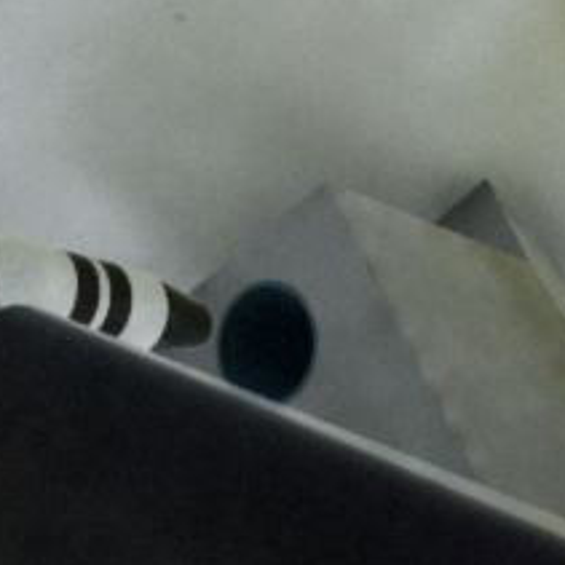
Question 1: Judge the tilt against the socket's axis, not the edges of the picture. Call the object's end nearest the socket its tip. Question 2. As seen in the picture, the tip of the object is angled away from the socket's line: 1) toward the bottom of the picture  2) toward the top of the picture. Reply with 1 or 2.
2
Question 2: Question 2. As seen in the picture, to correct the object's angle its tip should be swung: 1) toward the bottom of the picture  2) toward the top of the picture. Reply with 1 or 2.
1
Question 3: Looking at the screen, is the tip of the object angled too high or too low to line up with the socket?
Too high
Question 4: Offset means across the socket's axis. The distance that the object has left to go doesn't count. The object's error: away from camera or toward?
Toward the camera.
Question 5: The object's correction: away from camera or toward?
Away from the camera.
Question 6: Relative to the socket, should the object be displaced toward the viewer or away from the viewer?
Away from the viewer
